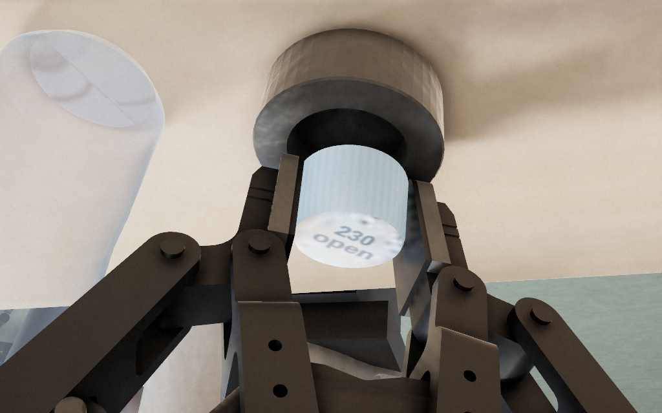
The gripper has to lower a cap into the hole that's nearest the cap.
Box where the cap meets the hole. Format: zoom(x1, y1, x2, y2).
zoom(250, 30, 490, 270)
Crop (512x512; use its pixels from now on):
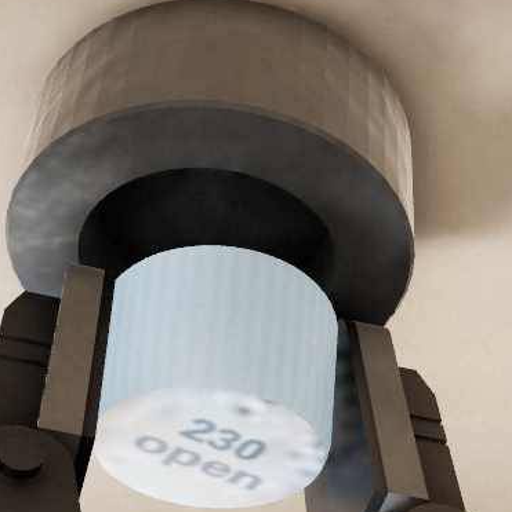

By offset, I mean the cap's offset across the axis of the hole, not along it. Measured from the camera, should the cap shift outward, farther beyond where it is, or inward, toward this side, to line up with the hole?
Inward

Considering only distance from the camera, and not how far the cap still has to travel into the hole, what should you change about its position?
Move it closer to the camera

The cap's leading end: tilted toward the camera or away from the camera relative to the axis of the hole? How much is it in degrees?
toward, 3°

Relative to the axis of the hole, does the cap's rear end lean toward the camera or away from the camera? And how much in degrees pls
away, 3°
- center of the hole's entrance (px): (206, 265)
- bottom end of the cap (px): (218, 320)
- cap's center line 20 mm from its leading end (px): (208, 438)
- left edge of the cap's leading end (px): (101, 309)
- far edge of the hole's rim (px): (198, 345)
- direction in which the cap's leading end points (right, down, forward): [0.09, -0.82, 0.56]
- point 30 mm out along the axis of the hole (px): (186, 441)
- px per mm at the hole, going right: 7.1
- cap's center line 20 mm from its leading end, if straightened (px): (207, 434)
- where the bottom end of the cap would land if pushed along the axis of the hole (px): (220, 304)
